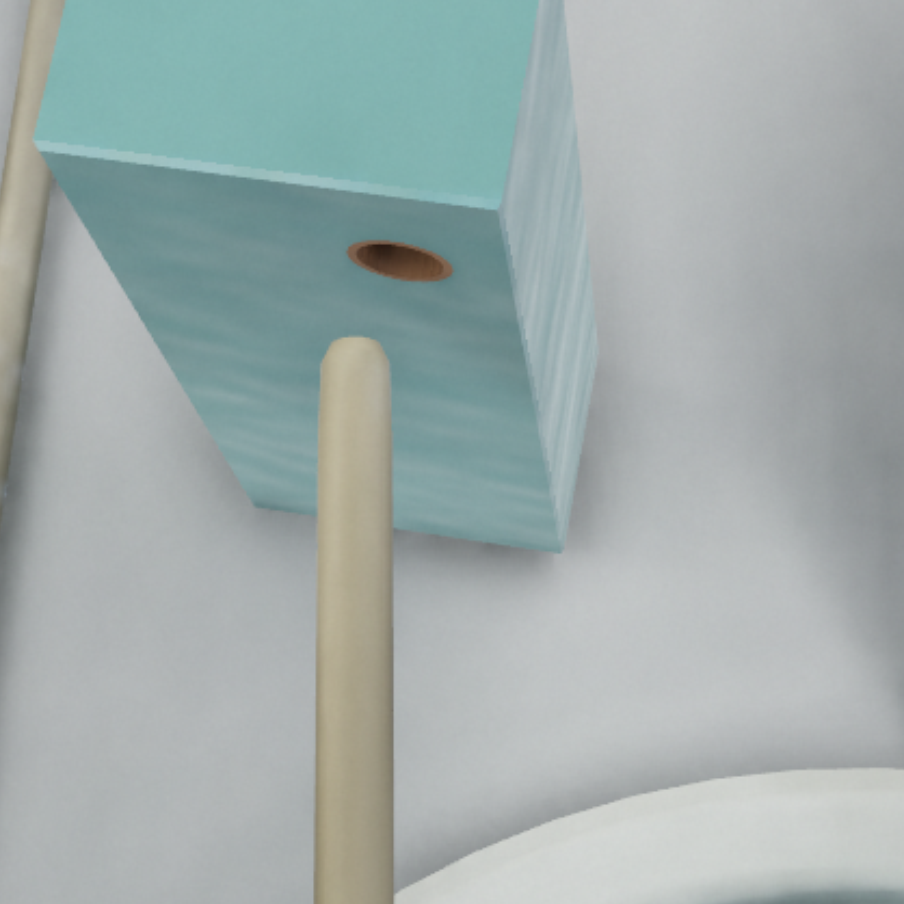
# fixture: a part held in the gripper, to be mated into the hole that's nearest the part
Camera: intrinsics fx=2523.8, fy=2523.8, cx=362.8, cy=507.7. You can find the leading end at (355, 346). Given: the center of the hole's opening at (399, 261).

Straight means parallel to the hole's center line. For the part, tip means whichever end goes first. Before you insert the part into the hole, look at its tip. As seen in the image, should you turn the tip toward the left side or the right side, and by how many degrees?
The right side, 10 degrees
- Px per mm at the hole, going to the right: 15.1
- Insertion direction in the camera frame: [0.19, -0.95, 0.24]
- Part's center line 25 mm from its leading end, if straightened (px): (280, 722)
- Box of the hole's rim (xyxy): [355, 244, 444, 278]
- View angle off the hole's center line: 70°
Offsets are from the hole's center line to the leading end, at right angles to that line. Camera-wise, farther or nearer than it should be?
Nearer
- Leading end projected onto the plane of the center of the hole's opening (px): (376, 242)
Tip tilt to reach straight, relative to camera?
5° toward the camera.
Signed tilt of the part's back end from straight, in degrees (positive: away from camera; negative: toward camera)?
-5°
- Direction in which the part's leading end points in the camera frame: [0.00, -0.95, 0.32]
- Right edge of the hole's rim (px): (443, 270)
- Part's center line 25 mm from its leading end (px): (354, 723)
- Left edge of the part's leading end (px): (321, 345)
